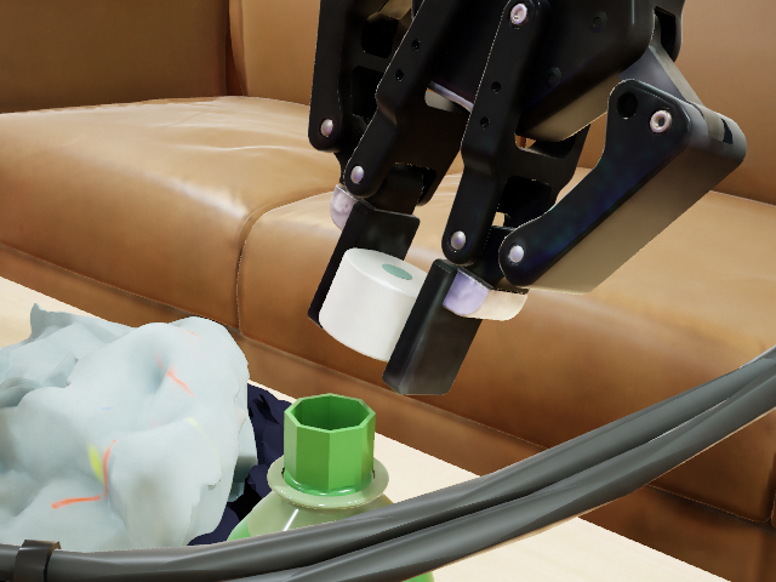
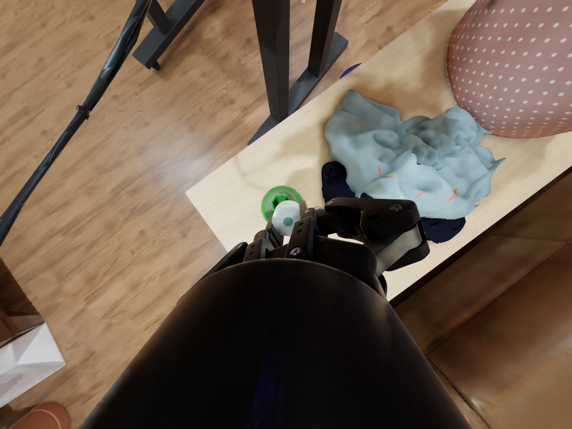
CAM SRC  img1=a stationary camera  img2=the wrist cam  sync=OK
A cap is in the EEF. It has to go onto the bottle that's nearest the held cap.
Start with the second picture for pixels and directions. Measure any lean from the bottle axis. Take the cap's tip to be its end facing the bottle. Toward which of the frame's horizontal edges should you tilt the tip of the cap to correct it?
Toward the bottom edge
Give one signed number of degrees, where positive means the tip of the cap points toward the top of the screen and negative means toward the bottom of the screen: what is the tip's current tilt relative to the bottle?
20.3
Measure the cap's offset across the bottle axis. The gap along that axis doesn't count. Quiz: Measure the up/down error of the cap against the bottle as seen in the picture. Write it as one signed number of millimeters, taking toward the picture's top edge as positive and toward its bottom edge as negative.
-11.9 mm
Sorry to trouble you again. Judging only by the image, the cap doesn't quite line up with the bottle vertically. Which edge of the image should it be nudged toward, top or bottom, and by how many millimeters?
Top, 11.9 mm
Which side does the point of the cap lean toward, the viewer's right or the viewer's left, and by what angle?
The viewer's right, 2.5°
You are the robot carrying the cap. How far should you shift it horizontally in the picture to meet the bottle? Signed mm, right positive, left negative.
-8.1 mm
